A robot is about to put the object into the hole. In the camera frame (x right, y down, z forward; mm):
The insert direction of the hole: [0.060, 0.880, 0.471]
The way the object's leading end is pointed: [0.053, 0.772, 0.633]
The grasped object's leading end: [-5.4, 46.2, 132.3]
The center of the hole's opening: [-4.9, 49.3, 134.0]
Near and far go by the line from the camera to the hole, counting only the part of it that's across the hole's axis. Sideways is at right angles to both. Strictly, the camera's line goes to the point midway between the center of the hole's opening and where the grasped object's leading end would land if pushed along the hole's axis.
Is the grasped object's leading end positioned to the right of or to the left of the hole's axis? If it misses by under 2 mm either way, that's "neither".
neither
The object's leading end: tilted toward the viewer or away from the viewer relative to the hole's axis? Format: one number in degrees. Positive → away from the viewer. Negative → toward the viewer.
11
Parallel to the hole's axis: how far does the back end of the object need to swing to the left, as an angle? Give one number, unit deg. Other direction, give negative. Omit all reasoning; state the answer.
-1
